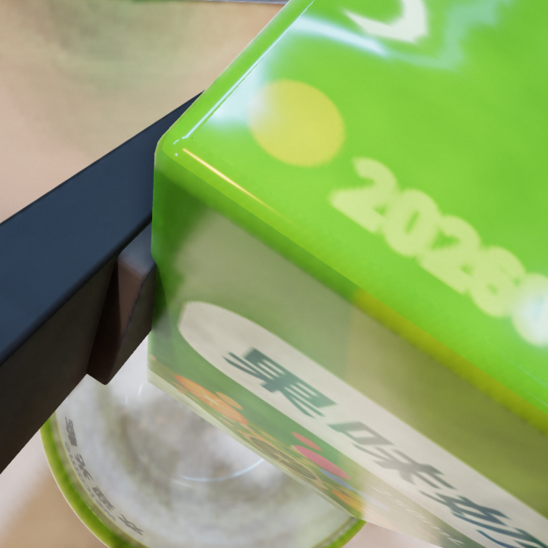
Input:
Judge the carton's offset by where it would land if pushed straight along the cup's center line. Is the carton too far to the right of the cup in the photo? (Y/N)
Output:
Y
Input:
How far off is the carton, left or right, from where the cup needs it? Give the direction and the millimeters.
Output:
10.9 mm right
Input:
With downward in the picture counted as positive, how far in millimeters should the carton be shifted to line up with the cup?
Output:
-6.0 mm
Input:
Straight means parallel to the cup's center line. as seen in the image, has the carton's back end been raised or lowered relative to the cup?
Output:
it's been lowered.
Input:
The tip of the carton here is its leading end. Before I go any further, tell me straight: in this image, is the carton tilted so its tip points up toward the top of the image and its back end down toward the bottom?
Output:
Yes
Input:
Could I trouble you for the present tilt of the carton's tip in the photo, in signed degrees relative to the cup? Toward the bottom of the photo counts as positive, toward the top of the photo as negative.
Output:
-8°
